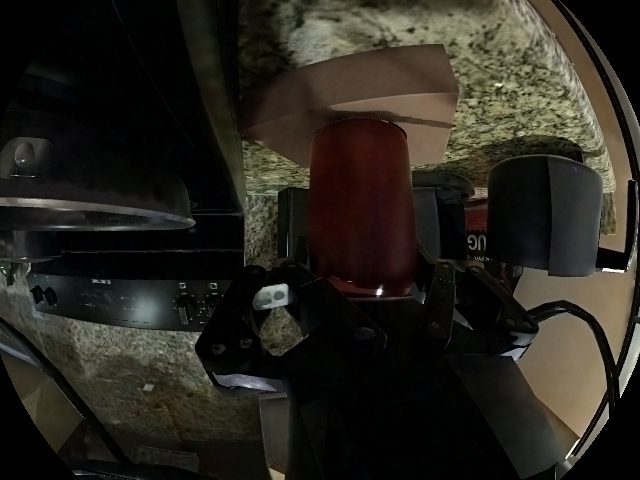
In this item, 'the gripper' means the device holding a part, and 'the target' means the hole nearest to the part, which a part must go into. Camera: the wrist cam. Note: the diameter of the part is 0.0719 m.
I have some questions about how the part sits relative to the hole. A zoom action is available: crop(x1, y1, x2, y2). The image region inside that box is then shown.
crop(230, 80, 570, 420)
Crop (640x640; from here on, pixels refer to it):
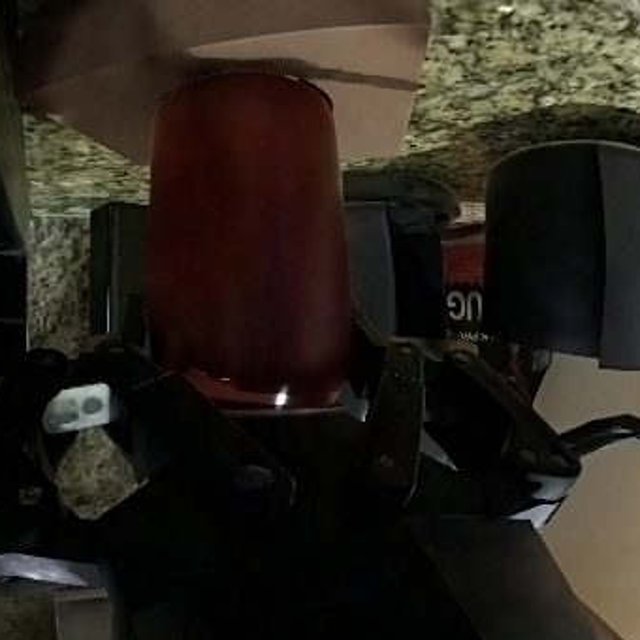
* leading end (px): (242, 119)
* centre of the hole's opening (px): (244, 114)
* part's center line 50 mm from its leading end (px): (247, 238)
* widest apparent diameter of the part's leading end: 171 px
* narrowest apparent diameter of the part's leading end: 89 px
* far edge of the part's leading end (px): (244, 156)
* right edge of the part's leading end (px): (327, 119)
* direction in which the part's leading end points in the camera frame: [0.02, -0.99, 0.14]
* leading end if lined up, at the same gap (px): (245, 127)
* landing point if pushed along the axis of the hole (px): (242, 105)
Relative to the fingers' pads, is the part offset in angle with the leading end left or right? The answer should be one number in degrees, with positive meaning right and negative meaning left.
0
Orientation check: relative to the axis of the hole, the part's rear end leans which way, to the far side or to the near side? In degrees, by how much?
near side, 8 deg
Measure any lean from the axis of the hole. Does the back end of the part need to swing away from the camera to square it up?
Yes
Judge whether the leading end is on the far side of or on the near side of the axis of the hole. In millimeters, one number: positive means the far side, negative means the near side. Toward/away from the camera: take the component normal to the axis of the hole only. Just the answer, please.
-9
